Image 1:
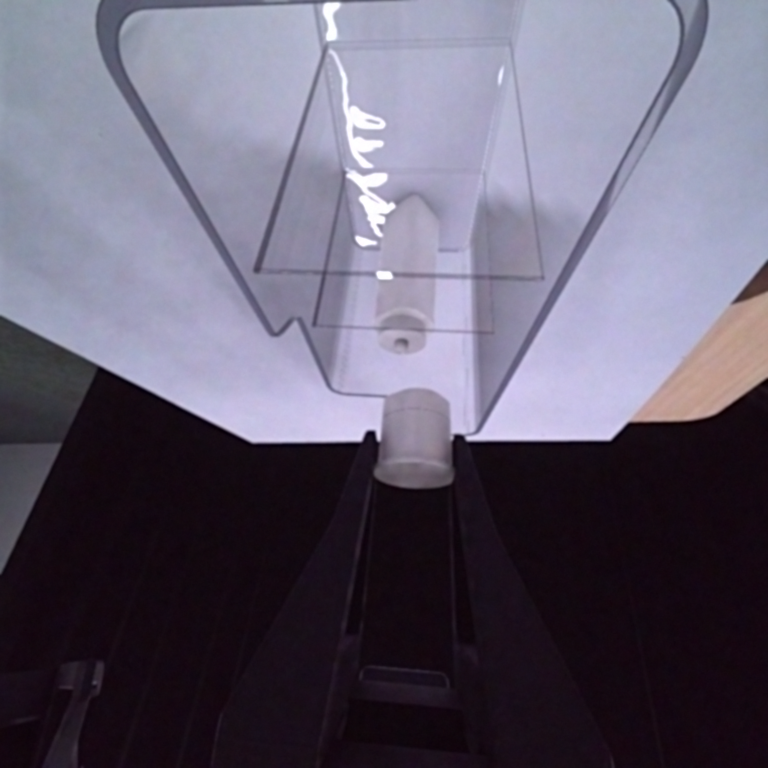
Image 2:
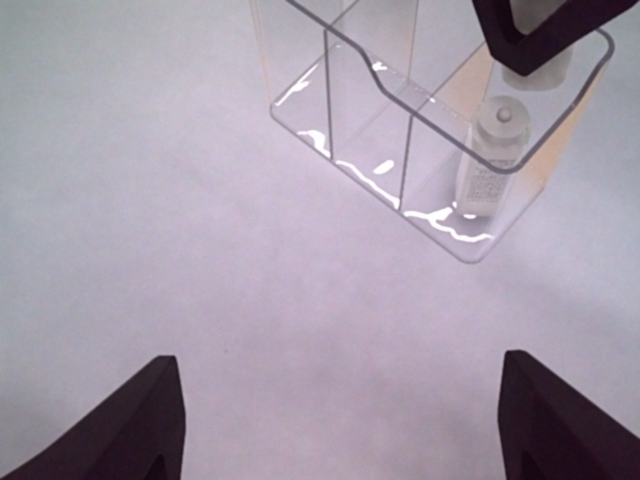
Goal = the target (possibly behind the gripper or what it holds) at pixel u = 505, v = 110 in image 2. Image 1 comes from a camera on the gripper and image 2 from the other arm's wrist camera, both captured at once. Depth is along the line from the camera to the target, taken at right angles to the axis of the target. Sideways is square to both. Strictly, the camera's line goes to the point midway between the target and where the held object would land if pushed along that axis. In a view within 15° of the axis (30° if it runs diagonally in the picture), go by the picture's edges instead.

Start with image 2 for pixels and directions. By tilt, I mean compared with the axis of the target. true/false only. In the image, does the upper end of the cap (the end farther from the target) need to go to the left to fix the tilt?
false
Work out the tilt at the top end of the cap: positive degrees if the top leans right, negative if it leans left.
-6°
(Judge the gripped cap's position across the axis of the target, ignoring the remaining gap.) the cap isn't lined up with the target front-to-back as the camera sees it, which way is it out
back, away from the camera
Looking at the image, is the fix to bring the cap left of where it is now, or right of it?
The fix is to bring it left.
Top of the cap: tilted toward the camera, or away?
Away
